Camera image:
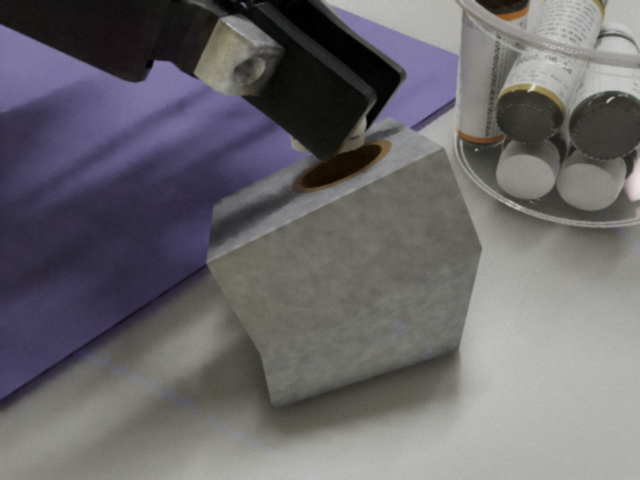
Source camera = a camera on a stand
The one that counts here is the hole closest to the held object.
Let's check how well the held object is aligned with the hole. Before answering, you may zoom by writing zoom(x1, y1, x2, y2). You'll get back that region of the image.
zoom(250, 80, 420, 250)
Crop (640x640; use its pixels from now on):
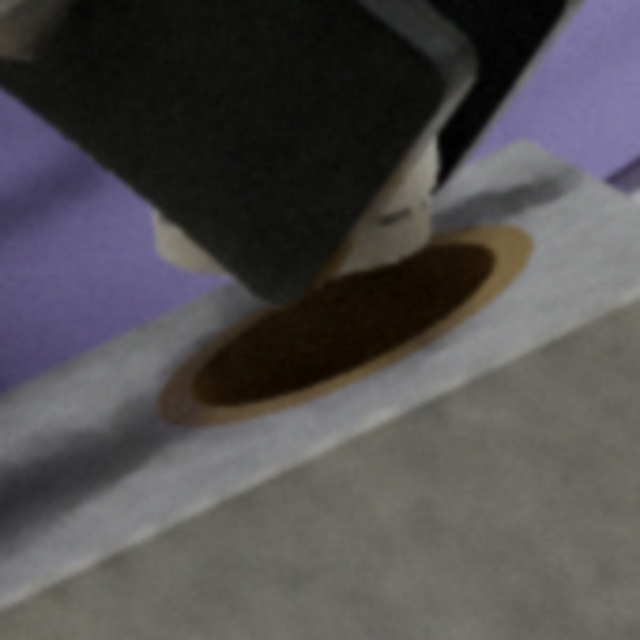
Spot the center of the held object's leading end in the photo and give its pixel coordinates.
(293, 240)
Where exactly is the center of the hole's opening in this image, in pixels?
(341, 322)
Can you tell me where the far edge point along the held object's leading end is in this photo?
(280, 206)
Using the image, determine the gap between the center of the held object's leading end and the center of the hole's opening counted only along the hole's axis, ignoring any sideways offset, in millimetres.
5 mm
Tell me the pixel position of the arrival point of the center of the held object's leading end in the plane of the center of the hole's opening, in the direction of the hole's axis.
(322, 304)
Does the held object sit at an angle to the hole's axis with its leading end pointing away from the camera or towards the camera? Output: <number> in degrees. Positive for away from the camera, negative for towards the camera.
3.4
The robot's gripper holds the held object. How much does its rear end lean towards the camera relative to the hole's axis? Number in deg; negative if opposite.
3.4
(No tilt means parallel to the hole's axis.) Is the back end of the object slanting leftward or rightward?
It slants rightward.
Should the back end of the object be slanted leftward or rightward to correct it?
It should be slanted leftward.
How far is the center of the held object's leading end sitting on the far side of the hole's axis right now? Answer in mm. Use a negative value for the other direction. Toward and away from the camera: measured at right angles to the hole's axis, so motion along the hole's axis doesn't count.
7
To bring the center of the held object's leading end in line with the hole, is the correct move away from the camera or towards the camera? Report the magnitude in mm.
Towards, 7 mm
